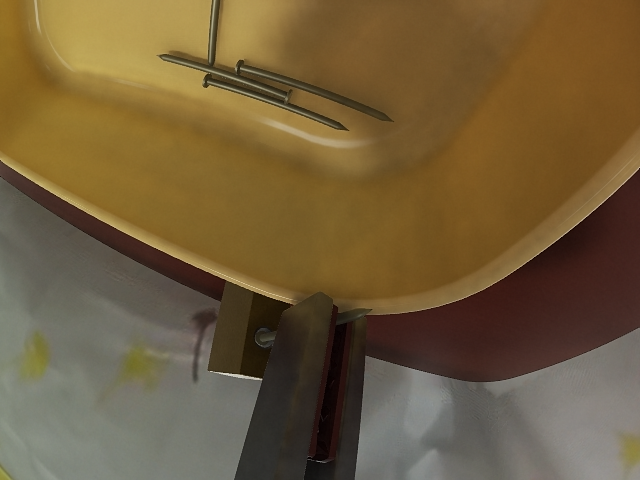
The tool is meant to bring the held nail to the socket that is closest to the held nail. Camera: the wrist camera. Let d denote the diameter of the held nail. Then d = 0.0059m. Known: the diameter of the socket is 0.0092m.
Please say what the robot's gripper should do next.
Shift the held nail 9.7 mm away from the camera. Then guide it straight in.
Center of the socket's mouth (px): [264, 337]
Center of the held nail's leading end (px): [261, 338]
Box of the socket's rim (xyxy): [255, 327, 273, 347]
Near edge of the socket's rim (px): [255, 339]
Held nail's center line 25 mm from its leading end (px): [294, 330]
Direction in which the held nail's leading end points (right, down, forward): [-0.60, 0.38, 0.71]
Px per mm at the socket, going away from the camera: 1.9
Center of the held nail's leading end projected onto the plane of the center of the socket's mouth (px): [245, 341]
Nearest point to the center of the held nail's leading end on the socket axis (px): [281, 334]
